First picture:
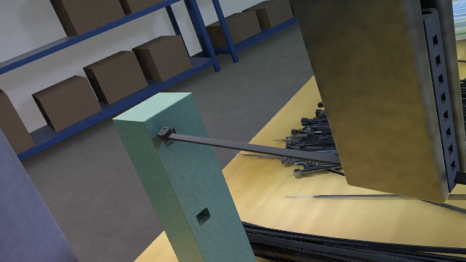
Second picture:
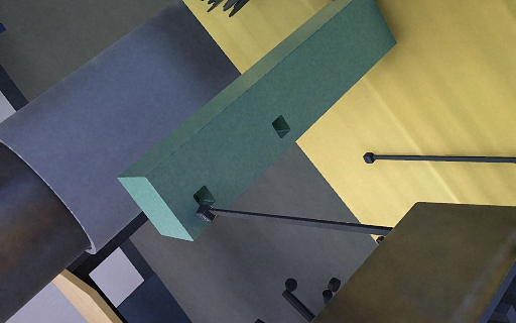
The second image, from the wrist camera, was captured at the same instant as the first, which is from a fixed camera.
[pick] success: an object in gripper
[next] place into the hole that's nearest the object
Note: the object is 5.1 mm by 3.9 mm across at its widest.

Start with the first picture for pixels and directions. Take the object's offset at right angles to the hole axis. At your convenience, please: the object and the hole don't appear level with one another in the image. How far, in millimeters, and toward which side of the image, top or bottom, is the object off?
Toward the top, 1.2 mm
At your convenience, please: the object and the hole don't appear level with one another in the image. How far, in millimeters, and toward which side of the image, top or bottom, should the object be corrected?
Toward the bottom, 1.2 mm
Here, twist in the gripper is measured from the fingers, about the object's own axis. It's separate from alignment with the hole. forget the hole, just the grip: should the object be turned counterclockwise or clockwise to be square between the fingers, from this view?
clockwise
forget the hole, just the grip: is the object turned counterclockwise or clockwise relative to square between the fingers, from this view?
counterclockwise
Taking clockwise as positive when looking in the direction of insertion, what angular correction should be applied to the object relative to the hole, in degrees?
16°
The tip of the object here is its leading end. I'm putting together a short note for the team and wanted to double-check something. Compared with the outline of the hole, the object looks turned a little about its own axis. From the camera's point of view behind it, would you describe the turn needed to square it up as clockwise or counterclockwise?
Clockwise
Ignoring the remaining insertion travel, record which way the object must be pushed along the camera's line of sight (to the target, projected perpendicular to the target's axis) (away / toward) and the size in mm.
Away, 4.5 mm
